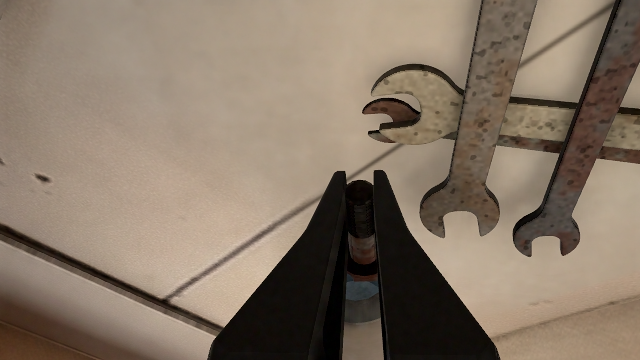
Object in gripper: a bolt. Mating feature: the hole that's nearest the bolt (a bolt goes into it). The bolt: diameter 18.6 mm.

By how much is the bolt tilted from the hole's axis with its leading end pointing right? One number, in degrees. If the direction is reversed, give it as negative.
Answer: 1.0
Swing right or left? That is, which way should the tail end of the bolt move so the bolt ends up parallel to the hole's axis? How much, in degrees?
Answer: Right, 1.0°
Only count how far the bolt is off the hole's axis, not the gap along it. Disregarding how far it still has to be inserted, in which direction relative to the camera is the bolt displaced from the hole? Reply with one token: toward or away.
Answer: away
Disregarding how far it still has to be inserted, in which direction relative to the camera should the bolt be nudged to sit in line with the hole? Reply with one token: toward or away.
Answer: toward
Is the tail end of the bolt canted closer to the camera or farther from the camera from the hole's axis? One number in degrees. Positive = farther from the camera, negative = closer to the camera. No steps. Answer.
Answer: -1.1
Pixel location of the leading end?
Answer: (365, 265)
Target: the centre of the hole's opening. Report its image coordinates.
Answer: (355, 272)
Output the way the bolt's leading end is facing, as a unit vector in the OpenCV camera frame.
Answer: [0.11, 0.64, 0.76]
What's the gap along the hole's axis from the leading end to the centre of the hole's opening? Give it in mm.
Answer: 1.3 mm
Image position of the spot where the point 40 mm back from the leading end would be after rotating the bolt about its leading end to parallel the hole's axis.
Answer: (362, 195)
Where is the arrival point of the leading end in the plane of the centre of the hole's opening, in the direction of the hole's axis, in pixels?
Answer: (365, 267)
